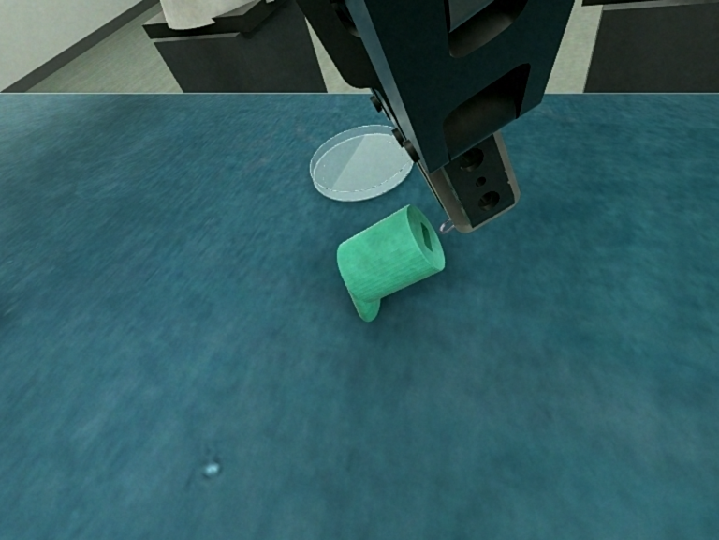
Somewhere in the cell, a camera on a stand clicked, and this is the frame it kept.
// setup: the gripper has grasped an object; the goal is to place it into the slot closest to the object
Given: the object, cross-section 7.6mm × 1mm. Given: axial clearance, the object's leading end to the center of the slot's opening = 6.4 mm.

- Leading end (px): (439, 232)
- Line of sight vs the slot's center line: 73°
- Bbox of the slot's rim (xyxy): [420, 220, 432, 253]
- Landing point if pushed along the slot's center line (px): (424, 240)
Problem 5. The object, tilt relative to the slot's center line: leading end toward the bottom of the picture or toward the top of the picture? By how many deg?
Down, 12°
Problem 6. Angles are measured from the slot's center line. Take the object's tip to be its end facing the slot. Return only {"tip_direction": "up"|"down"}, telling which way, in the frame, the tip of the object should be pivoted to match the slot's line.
{"tip_direction": "up"}
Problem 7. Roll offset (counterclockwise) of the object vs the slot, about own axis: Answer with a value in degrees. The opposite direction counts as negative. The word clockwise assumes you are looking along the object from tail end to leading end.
-21
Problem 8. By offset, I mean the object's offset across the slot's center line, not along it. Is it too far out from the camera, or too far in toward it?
Too far in toward the camera, 5 mm.
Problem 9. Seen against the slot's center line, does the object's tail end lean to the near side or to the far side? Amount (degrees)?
Far side, 7°
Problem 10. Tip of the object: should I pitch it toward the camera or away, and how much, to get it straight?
Away, 7°
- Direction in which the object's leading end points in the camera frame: [-0.72, 0.60, 0.35]
